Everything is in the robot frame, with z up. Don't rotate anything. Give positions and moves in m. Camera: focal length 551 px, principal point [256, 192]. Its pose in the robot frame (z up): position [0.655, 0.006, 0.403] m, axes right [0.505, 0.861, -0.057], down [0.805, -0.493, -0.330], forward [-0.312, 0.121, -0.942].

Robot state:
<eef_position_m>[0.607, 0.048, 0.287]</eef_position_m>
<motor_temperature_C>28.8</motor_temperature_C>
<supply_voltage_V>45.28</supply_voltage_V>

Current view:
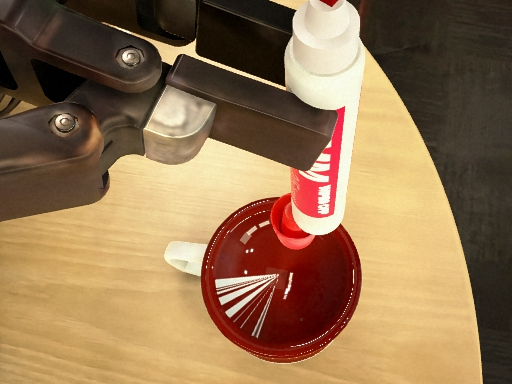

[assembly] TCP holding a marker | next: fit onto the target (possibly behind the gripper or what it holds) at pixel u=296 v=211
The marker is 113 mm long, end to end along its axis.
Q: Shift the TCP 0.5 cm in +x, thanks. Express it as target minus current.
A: [0.005, 0.000, 0.000]
